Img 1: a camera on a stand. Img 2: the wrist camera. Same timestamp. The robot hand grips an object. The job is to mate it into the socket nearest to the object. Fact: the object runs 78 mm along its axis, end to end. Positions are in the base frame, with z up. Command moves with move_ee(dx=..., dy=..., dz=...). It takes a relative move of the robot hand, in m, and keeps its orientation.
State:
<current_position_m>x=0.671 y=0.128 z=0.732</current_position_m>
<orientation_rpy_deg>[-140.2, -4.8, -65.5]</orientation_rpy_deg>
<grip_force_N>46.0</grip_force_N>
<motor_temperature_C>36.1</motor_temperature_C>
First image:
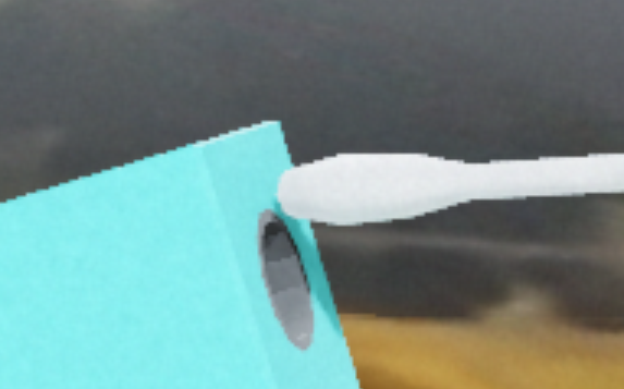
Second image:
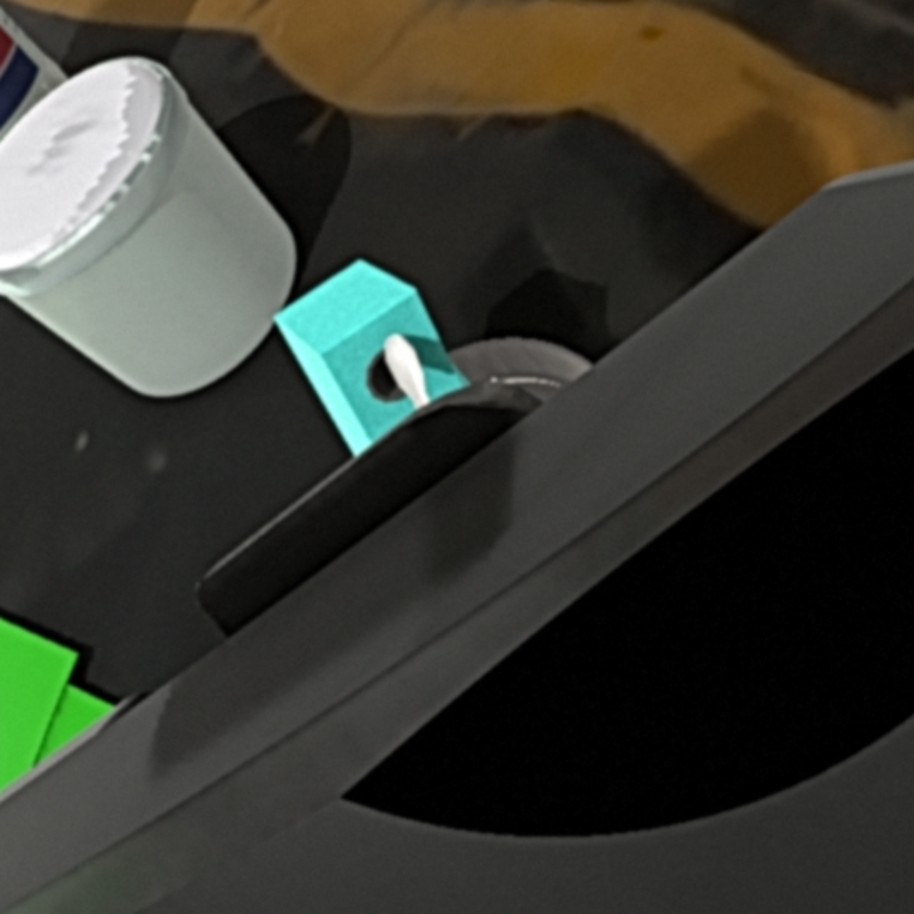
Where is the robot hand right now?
x=0.671 y=0.128 z=0.732
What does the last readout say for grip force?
46.0 N
